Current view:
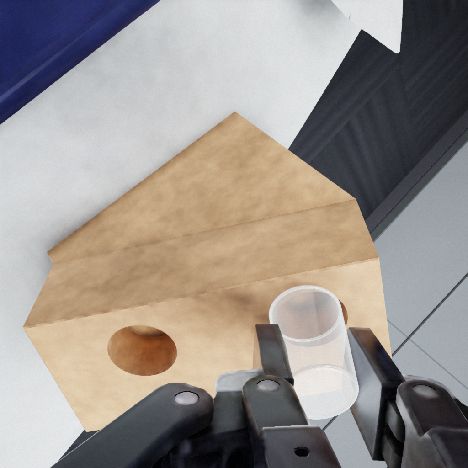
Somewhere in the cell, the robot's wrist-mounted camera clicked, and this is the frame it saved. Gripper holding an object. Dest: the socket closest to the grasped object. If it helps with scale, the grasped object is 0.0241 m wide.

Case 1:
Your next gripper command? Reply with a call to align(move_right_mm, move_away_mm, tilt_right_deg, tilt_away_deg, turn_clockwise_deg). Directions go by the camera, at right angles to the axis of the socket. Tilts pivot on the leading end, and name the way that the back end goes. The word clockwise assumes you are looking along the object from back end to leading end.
align(1.6, 5.1, -1, 0, 0)
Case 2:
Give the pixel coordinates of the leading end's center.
[305, 313]
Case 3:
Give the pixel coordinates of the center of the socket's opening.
[311, 320]
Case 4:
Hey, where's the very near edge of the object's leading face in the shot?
[300, 285]
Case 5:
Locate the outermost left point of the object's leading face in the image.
[269, 319]
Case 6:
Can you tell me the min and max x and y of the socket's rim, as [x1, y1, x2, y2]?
[274, 291, 347, 346]
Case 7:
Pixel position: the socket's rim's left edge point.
[275, 325]
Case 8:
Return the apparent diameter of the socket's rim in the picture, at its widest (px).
73
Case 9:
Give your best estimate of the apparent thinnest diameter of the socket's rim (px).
55
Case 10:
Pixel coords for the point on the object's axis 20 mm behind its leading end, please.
[313, 357]
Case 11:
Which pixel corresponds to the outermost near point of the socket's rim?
[306, 292]
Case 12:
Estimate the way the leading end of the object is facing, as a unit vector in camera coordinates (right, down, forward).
[-0.01, -0.53, 0.85]
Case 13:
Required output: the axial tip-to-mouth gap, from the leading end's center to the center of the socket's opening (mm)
2.2
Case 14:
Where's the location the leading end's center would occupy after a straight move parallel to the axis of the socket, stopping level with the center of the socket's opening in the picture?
[304, 309]
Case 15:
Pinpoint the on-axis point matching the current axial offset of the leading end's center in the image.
[311, 324]
